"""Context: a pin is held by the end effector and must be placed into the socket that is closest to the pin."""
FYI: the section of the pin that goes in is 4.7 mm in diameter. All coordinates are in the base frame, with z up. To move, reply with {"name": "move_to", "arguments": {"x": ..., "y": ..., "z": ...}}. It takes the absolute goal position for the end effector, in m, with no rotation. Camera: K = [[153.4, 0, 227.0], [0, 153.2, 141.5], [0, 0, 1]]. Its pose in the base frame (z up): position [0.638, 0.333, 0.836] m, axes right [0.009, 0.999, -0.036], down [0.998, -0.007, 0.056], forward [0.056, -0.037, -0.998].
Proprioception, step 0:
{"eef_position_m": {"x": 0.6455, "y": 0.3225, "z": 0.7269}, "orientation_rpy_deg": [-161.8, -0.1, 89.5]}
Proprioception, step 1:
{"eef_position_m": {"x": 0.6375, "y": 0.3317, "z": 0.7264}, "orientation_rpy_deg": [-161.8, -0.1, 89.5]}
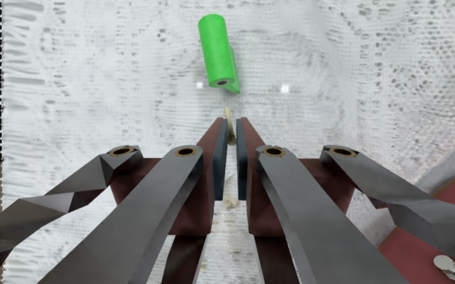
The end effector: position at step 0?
{"x": 0.6455, "y": 0.3225, "z": 0.7269}
